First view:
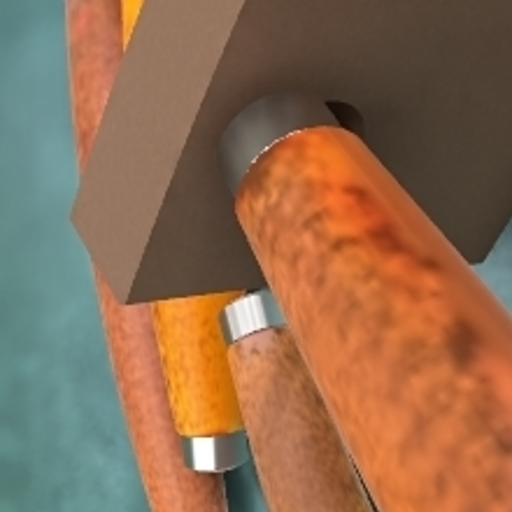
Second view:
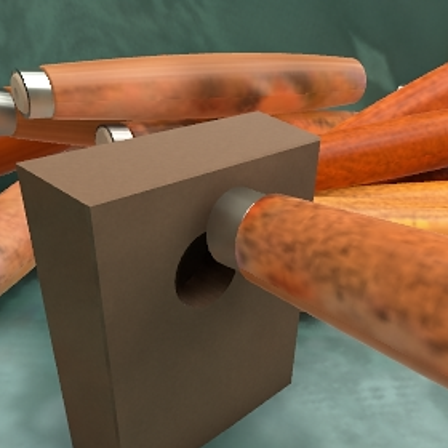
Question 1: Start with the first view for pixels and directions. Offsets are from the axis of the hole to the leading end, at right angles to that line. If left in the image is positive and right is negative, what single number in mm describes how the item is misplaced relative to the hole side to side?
+2.6 mm
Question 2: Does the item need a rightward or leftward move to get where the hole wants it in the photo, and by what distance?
Rightward, 2.6 mm
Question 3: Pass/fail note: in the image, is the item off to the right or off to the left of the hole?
Off to the left
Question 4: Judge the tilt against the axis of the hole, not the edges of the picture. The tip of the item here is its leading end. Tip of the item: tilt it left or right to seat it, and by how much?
Left by 4°
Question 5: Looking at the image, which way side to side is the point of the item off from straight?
Right
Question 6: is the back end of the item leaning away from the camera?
no
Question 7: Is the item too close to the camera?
Yes.
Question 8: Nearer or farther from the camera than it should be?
nearer
